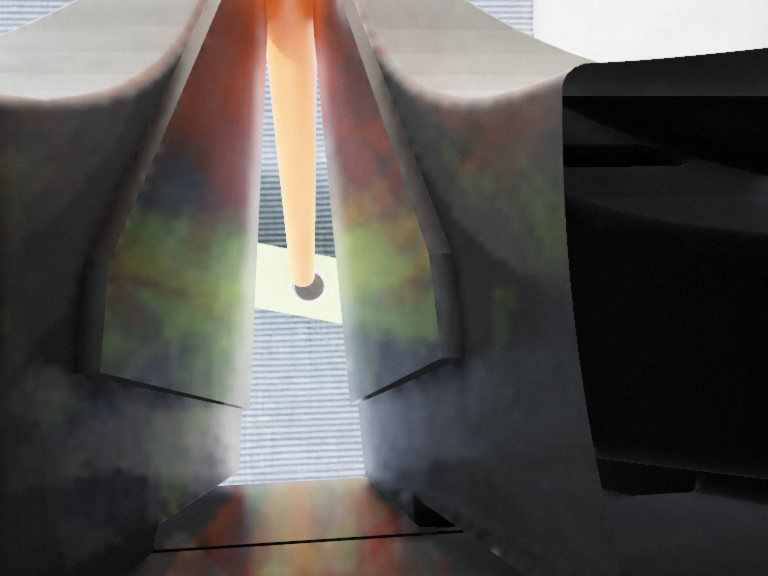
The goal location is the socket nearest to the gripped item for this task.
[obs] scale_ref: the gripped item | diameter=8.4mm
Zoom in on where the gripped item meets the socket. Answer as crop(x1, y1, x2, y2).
crop(250, 220, 350, 320)
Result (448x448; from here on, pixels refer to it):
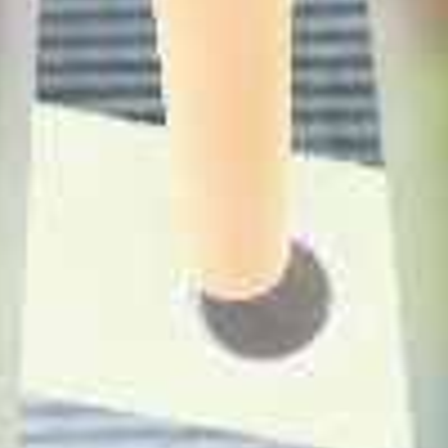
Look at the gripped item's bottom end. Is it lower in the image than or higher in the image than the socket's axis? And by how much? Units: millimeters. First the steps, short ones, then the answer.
Bottom at (235, 250), socket at (261, 289)
Gap along the axis ≈ 24.0 mm
Pushed straight in, it lands at (241, 259)
Its miss has a component of 29.6 px toward the top of the picture
Scale that way ≈ 11.64 px/mm
Offset = 29.6 / 11.64 = 2.5 mm
Answer: 2.5 mm higher
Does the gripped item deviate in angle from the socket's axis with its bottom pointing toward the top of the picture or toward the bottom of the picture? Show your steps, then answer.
Bottom at (235, 250)
30 mm back along its center line: (229, 132)
If it were straight, that would be at (227, 236)
The difference has a component of 104.4 px toward the top of the picture
At about 14.42 px/mm, that's 104.4 / 14.42 = 7.2 mm
Its back end leans asin(7.2 / 30) = 14° that way, so its bottom points toward the bottom of the picture
Answer: Down
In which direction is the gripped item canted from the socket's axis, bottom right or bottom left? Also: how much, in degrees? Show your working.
Bottom at (235, 250)
30 mm back along its center line: (229, 132)
If it were straight, that would be at (227, 236)
The difference has a component of 2.3 px right
At about 14.53 px/mm, that's 2.3 / 14.53 = 0.2 mm
Its back end leans asin(0.2 / 30) = 0° that way
Answer: 0 degrees
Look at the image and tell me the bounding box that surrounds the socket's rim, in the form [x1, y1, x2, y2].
[188, 216, 334, 362]
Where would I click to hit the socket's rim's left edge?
(188, 289)
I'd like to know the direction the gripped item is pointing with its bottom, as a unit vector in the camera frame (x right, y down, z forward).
[-0.10, 0.26, 0.96]
